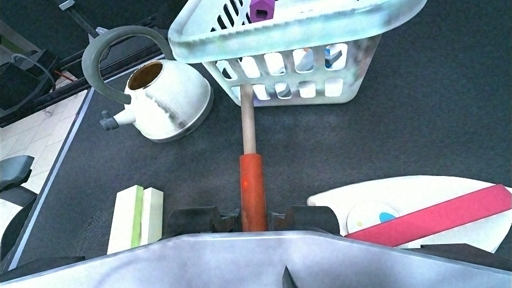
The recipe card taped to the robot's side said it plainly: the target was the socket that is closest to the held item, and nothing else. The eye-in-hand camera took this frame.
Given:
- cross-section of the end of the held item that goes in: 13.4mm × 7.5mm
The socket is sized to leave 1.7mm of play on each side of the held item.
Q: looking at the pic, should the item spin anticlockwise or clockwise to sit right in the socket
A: anticlockwise
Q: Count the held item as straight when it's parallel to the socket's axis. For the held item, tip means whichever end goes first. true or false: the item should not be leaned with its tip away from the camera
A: false
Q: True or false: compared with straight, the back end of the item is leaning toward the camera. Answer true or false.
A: false
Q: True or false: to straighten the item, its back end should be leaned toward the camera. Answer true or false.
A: true
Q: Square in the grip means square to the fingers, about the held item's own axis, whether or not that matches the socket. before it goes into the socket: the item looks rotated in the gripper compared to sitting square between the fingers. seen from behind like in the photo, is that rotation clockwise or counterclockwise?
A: clockwise
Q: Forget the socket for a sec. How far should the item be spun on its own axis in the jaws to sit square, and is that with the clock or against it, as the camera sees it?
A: 12 degrees against the clock
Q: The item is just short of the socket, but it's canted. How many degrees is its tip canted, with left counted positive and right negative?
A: +13°
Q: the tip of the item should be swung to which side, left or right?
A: right
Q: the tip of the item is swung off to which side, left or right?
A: left
